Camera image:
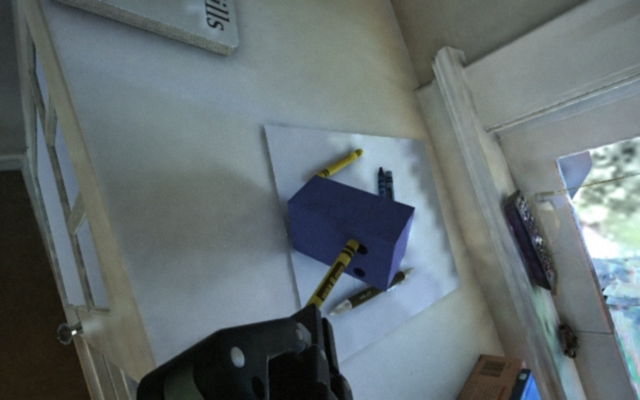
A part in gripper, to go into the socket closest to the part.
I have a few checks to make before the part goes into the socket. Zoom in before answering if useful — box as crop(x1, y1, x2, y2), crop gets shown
crop(300, 190, 400, 290)
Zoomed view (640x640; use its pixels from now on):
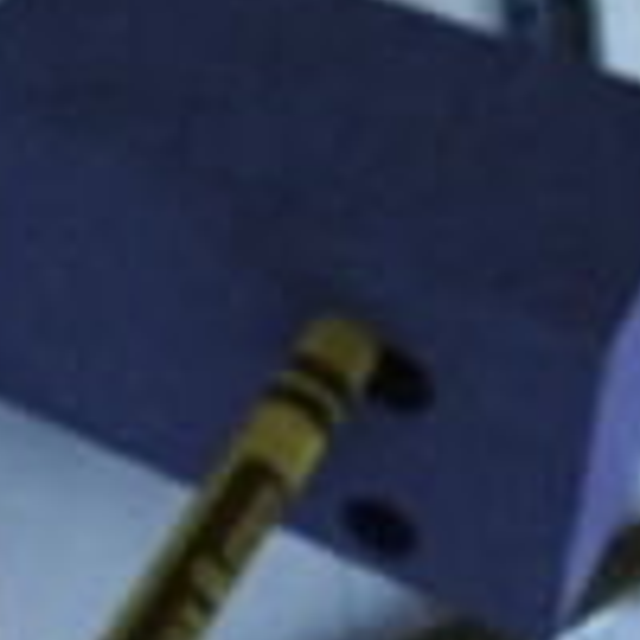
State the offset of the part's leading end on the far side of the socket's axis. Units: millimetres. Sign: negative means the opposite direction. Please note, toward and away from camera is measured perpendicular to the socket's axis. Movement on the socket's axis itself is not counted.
-2.5
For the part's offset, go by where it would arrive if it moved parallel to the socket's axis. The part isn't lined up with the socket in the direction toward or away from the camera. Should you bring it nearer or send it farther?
Farther
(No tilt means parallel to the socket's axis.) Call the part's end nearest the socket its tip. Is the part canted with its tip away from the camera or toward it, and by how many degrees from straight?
Tip toward the camera, 8°
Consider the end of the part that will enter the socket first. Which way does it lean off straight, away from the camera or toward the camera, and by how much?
Toward the camera, 8°
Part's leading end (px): (346, 338)
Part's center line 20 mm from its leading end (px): (255, 478)
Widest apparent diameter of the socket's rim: 92 px
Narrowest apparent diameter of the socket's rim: 55 px
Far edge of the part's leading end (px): (337, 354)
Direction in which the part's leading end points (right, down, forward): [0.53, -0.65, 0.54]
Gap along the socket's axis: 0.7 mm
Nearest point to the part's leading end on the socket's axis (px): (389, 384)
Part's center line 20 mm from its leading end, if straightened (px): (260, 465)
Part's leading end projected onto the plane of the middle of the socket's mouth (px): (349, 334)
